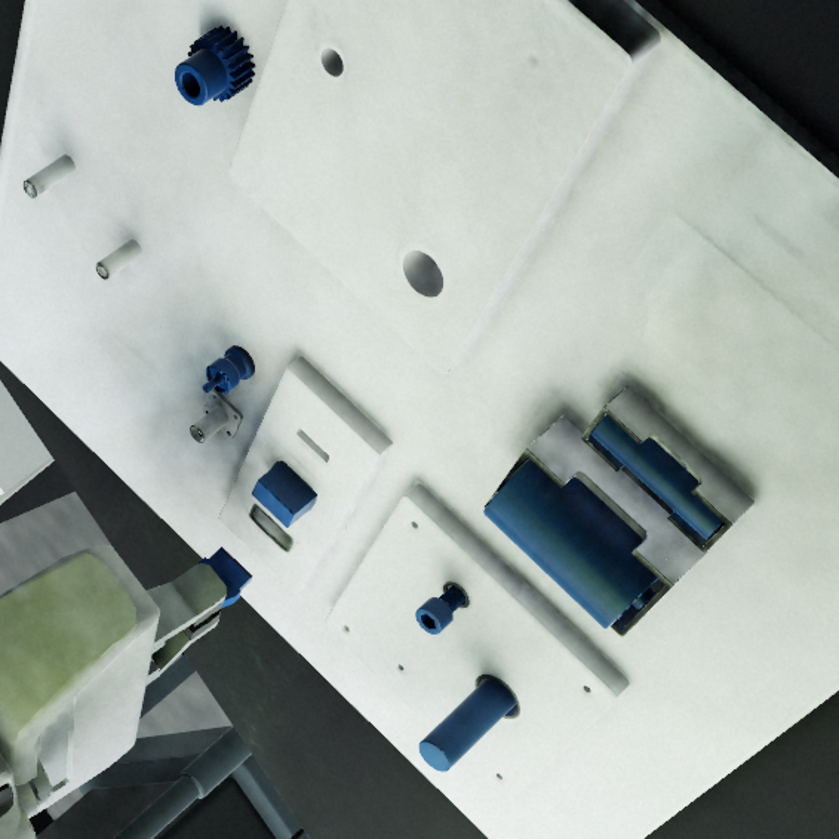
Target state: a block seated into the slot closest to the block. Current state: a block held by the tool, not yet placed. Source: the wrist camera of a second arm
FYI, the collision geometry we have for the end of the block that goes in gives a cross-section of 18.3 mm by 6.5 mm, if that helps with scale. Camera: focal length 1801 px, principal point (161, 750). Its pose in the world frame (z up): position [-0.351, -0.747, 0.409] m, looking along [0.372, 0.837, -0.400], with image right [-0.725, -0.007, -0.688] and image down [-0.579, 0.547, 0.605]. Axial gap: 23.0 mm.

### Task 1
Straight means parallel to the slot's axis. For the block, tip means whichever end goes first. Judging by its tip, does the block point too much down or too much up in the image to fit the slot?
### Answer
up
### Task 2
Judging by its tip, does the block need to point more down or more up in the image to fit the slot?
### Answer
down
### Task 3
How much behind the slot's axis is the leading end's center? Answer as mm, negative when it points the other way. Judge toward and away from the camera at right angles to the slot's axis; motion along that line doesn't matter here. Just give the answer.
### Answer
1
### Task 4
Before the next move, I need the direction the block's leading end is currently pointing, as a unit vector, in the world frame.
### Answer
[-0.03, -0.20, -0.98]
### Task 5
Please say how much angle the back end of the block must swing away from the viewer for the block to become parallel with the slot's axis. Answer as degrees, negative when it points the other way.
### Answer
-11
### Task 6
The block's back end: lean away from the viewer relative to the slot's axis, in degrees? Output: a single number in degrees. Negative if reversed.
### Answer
11
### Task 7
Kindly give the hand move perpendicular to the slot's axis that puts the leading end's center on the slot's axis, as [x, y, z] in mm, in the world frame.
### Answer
[1.2, -2.1, 0.0]
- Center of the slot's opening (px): (271, 528)
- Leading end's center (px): (236, 563)
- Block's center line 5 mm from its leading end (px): (228, 571)
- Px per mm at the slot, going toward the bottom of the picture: 2.4
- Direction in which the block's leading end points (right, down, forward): [0.70, -0.68, 0.21]
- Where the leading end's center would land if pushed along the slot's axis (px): (273, 533)
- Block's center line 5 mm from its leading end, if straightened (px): (228, 570)
